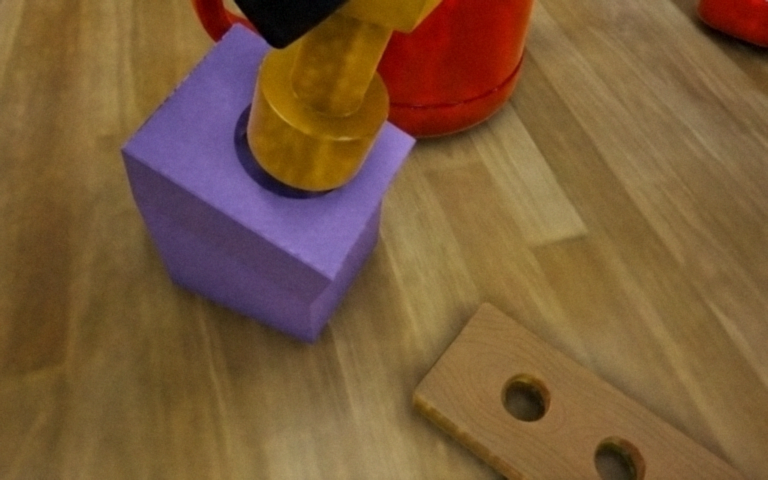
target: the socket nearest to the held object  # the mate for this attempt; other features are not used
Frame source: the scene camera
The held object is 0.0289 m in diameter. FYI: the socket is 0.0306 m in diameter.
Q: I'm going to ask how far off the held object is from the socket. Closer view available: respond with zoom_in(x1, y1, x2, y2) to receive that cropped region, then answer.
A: zoom_in(180, 0, 550, 370)
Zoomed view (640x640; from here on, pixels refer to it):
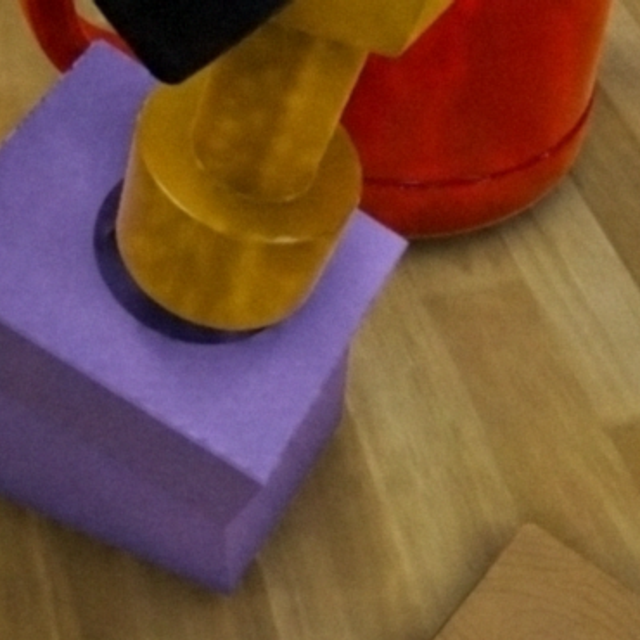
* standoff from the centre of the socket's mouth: 6.4 mm
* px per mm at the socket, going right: 6.9
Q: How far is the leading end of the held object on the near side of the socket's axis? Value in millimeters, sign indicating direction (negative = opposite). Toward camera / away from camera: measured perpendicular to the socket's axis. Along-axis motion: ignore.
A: 2.0
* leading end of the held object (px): [219, 245]
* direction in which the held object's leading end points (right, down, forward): [-0.33, 0.45, 0.83]
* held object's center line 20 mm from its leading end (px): [254, 147]
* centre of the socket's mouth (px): [200, 248]
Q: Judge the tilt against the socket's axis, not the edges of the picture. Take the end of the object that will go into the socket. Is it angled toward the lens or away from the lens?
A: Toward the lens
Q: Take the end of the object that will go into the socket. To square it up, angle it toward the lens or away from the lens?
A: Away from the lens
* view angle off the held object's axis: 39°
